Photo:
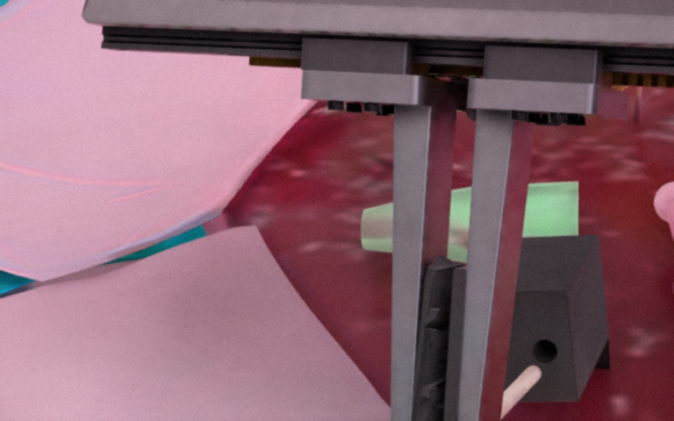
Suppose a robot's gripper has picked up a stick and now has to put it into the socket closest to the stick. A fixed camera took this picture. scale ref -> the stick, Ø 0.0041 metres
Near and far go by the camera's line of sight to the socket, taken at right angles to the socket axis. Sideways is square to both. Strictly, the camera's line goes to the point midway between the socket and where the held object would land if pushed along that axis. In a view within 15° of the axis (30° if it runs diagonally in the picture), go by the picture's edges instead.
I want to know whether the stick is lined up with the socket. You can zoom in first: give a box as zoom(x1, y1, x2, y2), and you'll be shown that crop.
zoom(470, 311, 580, 421)
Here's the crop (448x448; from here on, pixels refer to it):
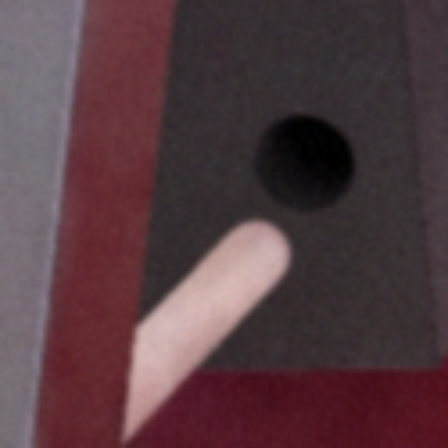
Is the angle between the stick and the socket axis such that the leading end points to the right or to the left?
right
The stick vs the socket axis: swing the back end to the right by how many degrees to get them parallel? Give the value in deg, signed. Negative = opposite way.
5
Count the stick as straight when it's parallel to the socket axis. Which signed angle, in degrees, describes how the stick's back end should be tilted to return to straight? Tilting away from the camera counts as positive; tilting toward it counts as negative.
+6°
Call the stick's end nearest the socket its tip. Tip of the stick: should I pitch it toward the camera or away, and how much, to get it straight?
Toward, 6°
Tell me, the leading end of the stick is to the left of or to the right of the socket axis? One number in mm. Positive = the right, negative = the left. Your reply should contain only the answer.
0.2
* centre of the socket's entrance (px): (304, 163)
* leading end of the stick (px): (259, 251)
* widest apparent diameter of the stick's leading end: 66 px
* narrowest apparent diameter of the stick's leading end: 61 px
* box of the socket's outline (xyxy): [254, 115, 354, 211]
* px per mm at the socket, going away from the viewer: 14.0
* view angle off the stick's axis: 20°
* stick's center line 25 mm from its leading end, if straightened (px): (175, 402)
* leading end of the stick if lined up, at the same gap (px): (257, 247)
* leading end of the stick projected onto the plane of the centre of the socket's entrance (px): (306, 167)
